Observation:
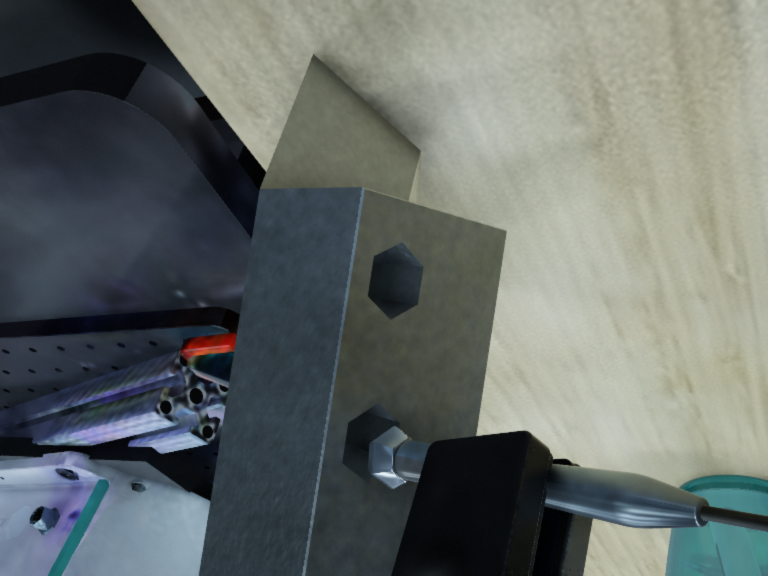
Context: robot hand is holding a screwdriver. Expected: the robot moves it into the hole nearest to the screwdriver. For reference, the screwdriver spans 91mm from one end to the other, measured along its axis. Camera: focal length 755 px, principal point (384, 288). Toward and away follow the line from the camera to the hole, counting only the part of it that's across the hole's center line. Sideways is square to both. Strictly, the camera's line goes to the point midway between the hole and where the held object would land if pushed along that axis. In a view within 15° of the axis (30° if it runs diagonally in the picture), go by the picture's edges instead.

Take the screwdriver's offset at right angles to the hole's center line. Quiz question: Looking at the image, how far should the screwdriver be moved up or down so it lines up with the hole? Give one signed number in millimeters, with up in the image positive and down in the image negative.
+2 mm
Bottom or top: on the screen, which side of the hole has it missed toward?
bottom
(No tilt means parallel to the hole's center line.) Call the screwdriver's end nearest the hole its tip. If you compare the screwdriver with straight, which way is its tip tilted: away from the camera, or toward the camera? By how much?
Away from the camera, 8 degrees
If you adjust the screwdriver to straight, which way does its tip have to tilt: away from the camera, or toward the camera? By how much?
Toward the camera, 8 degrees
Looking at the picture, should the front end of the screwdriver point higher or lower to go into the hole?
higher
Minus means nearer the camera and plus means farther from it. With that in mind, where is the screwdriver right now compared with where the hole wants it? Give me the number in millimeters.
-2 mm
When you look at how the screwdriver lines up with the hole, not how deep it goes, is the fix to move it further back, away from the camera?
Yes
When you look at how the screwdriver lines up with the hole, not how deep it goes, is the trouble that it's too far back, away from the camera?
No
